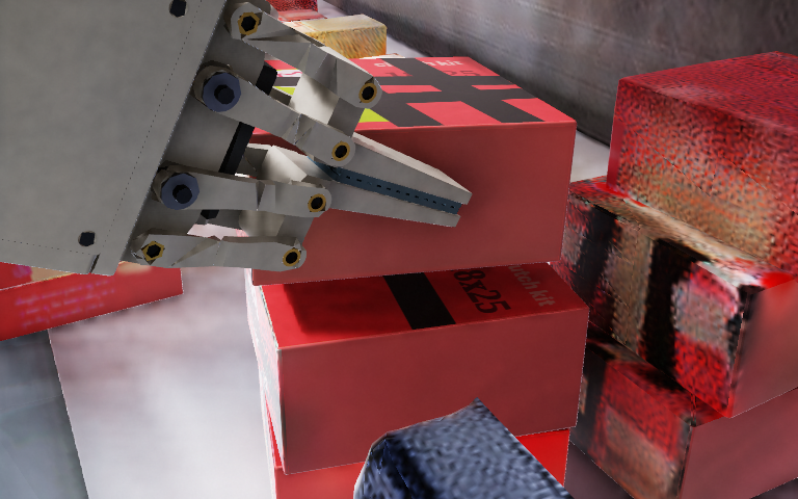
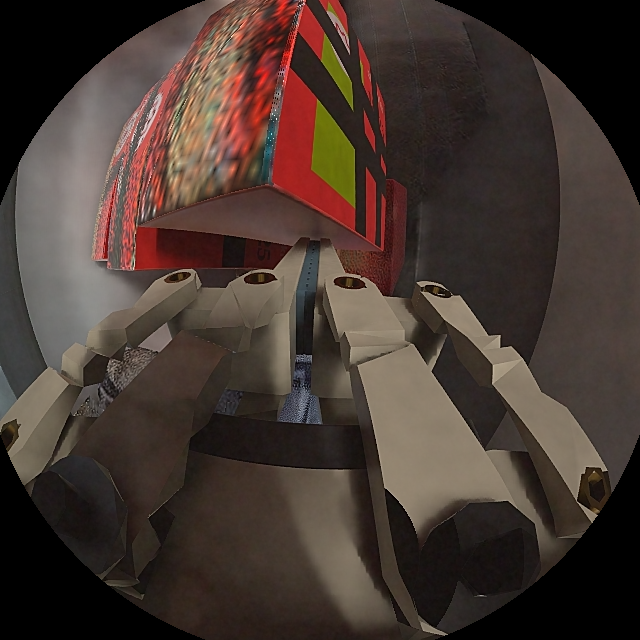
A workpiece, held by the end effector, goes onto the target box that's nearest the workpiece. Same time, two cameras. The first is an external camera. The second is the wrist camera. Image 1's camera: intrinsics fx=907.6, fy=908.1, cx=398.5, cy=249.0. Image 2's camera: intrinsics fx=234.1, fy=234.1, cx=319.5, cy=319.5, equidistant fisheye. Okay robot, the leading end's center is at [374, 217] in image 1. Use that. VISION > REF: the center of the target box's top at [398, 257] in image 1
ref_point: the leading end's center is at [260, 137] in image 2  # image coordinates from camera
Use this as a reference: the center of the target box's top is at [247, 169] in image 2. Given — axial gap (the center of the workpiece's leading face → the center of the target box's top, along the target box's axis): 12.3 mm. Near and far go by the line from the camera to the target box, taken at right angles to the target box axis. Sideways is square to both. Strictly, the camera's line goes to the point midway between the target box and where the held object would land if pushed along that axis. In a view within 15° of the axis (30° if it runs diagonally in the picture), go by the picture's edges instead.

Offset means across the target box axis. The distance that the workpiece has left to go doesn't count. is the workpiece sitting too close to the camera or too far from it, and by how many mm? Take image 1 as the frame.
too far from the camera, 13.6 mm

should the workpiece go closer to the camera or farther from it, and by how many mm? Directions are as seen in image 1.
closer to the camera, 13.6 mm

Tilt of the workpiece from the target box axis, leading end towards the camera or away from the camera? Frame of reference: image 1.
Towards

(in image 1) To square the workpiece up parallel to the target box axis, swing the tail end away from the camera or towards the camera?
Towards

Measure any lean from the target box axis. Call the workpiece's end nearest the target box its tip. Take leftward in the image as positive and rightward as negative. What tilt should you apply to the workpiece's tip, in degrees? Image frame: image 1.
-1.8°

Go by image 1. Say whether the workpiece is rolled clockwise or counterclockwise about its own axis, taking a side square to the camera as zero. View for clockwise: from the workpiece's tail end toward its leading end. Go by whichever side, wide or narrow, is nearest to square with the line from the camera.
Counterclockwise
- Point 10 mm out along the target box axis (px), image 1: [398, 236]
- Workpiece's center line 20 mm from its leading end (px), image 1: [376, 172]
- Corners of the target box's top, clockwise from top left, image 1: [239, 216], [485, 192], [592, 307], [276, 349]
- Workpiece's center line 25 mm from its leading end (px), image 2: [301, 125]
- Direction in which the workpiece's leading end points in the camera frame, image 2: [-0.91, -0.14, 0.39]
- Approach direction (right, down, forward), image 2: [-0.89, -0.18, 0.42]
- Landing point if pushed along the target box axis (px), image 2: [244, 142]
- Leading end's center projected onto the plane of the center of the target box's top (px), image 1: [375, 243]
